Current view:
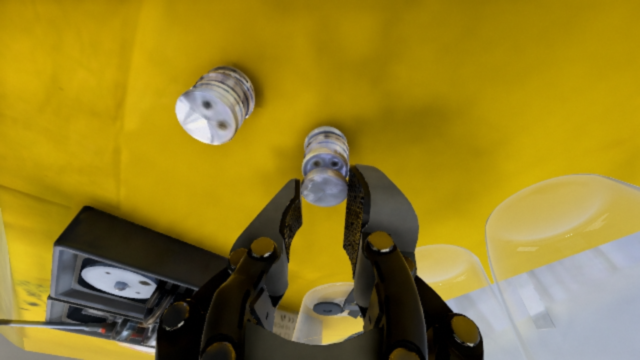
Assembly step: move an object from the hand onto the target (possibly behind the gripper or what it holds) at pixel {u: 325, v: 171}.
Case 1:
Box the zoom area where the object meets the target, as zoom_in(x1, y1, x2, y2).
zoom_in(270, 120, 380, 230)
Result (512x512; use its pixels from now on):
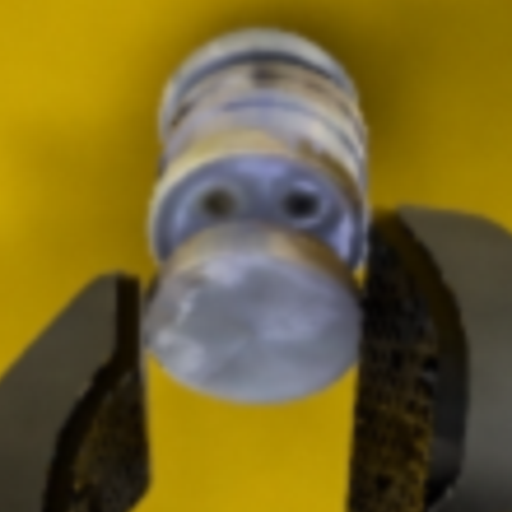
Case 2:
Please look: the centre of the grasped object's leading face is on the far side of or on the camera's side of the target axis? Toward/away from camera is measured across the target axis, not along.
far side
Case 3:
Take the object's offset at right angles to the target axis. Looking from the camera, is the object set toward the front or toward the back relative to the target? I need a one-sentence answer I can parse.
It is set toward the back.
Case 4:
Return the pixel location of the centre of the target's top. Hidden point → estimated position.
(258, 240)
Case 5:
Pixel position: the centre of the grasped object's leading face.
(256, 294)
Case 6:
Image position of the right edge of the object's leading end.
(356, 297)
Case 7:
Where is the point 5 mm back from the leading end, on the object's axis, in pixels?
(255, 324)
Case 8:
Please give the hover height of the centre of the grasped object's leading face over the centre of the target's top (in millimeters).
2.9
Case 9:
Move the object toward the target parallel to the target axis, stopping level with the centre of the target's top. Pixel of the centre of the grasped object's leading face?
(257, 277)
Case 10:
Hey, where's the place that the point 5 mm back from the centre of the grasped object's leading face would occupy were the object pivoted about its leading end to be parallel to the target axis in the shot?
(255, 324)
